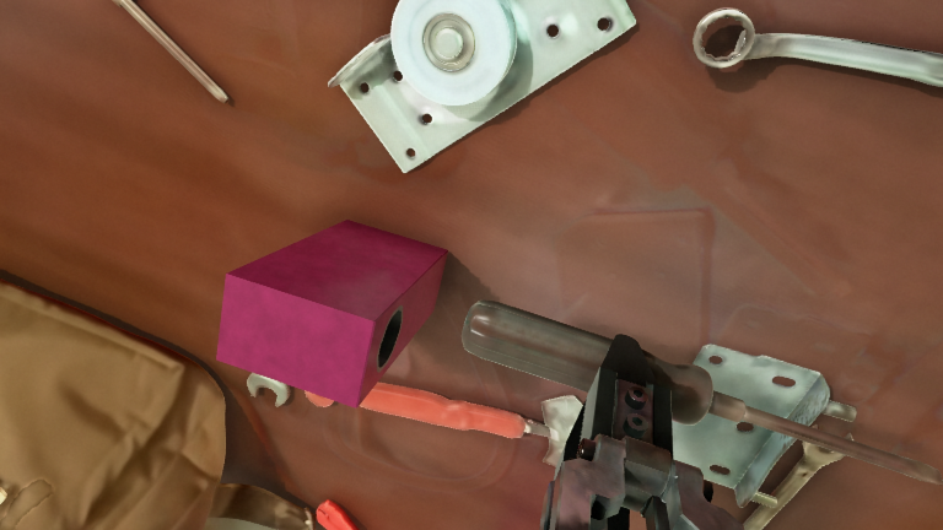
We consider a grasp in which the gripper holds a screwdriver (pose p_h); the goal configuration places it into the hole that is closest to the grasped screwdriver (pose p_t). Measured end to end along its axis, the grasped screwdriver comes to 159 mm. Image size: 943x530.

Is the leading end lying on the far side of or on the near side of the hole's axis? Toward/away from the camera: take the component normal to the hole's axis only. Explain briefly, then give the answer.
Leading end at (466, 322), hole at (390, 338)
Gap along the axis ≈ 25.3 mm
Pushed straight in, it lands at (399, 300)
Its miss has a component of 3.5 px to the near side
Scale that way ≈ 0.62 px/mm
Offset = 3.5 / 0.62 = 5.6 mm
=> Near side

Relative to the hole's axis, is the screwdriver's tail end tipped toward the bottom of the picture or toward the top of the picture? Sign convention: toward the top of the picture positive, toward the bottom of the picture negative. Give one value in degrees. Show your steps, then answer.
Leading end at (466, 322)
50 mm back along its center line: (604, 367)
If it were straight, that would be at (604, 365)
The difference has a component of 1.4 px toward the bottom of the picture
At about 2.94 px/mm, that's 1.4 / 2.94 = 0.5 mm
Its tail end leans asin(0.5 / 50) = 1° that way, so its leading end points toward the top of the picture
=> -1

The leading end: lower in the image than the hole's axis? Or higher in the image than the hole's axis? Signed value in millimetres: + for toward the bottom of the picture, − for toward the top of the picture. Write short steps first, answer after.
Leading end at (466, 322), hole at (390, 338)
Gap along the axis ≈ 25.3 mm
Pushed straight in, it lands at (399, 300)
Its miss has a component of 38.6 px toward the top of the picture
Scale that way ≈ 2.78 px/mm
Offset = 38.6 / 2.78 = 13.9 mm
=> -13.9

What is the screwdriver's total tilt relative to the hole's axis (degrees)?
1°
